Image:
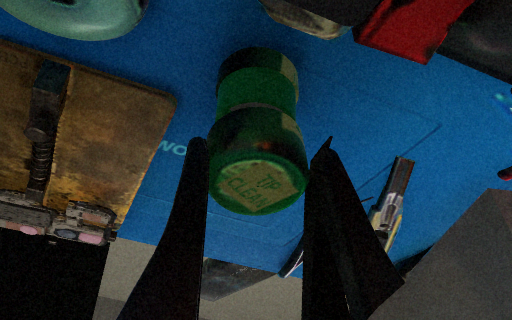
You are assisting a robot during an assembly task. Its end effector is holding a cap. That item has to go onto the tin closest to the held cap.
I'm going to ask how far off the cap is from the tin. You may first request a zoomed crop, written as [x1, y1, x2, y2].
[170, 50, 350, 230]
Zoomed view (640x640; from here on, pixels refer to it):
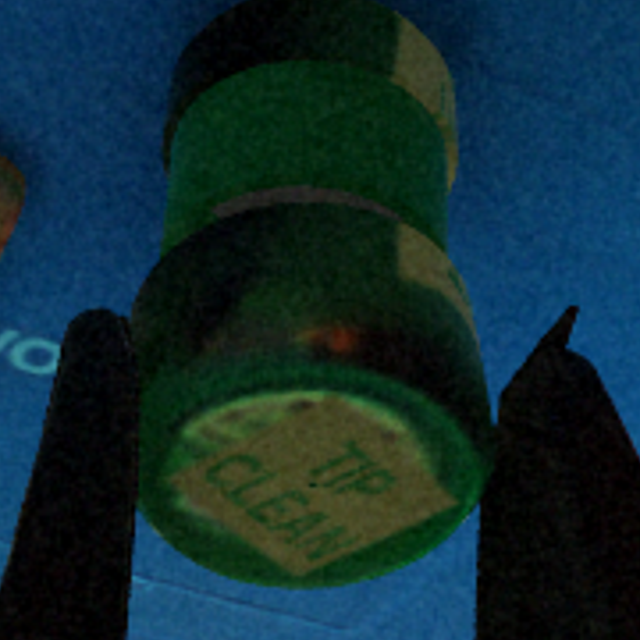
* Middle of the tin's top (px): (304, 274)
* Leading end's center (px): (301, 338)
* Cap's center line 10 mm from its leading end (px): (307, 421)
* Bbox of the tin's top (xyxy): [158, 175, 448, 360]
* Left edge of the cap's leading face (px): (127, 339)
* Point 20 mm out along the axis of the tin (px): (295, 459)
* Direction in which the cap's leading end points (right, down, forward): [-0.05, -0.70, 0.71]
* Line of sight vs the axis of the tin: 51°
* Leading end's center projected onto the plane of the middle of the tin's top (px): (305, 259)
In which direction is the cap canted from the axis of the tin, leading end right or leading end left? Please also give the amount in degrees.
5° left
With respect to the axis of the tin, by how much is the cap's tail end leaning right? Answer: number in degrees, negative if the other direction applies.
5
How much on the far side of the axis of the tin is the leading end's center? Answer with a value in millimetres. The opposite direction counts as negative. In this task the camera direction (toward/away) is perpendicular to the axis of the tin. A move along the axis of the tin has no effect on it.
-2.1
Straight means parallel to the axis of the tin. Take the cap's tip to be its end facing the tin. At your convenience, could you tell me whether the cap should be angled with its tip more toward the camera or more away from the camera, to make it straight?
Toward
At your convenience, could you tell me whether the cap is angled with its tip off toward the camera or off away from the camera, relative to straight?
Away
